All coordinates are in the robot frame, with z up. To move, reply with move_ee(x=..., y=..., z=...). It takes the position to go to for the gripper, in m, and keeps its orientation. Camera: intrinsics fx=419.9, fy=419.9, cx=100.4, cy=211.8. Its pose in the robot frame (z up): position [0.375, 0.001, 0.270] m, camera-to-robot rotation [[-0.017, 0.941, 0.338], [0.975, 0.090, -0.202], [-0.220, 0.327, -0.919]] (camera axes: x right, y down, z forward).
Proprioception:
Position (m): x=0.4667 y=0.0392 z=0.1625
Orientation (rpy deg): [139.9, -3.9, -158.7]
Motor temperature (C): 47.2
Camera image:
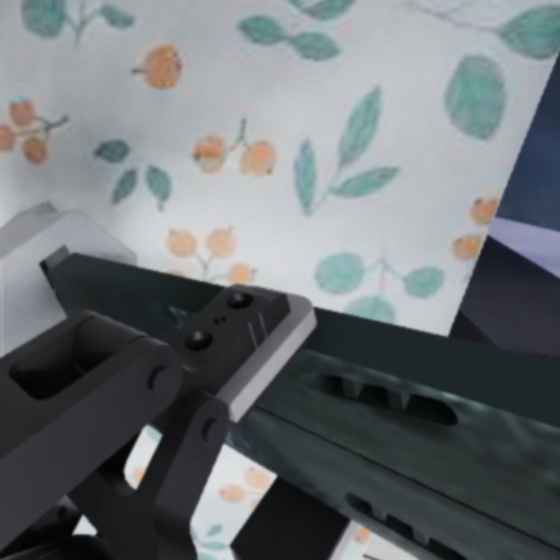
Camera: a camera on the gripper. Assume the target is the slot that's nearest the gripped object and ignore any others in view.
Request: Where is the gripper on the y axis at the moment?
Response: 0.0392
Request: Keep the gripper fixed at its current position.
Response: move_ee(x=0.4667, y=0.0392, z=0.1625)
